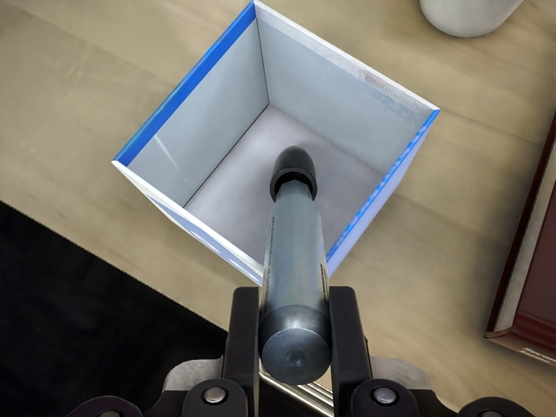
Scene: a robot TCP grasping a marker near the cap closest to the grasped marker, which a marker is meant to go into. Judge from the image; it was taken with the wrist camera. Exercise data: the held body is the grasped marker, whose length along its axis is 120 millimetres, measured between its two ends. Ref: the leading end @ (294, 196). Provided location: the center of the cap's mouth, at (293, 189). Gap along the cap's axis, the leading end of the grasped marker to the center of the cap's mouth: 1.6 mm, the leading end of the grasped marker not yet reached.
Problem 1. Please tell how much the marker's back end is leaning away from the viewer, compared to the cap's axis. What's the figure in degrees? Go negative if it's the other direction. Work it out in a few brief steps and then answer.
Leading end at (294, 196)
50 mm back along its center line: (294, 242)
If it were straight, that would be at (293, 245)
The difference has a component of 2.2 px toward the viewer
At about 2.41 px/mm, that's 2.2 / 2.41 = 0.9 mm
Its back end leans asin(0.9 / 50) = 1° that way, so its leading end points away from the viewer
Answer: -1
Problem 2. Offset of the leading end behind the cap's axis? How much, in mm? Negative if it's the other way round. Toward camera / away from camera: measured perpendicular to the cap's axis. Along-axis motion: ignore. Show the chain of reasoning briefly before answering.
Leading end at (294, 196), cap at (293, 189)
Gap along the axis ≈ 1.6 mm
Pushed straight in, it lands at (294, 195)
Its miss has a component of 5.5 px away from the viewer
Scale that way ≈ 2.02 px/mm
Offset = 5.5 / 2.02 = 2.7 mm
Answer: 2.7
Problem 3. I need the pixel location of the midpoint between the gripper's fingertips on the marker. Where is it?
(295, 319)
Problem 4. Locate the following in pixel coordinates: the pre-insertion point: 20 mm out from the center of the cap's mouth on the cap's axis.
(292, 206)
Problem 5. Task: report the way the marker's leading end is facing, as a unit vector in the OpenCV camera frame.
[0.03, -0.37, 0.93]
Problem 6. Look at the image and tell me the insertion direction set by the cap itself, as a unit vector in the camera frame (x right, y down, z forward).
[0.04, -0.38, 0.92]
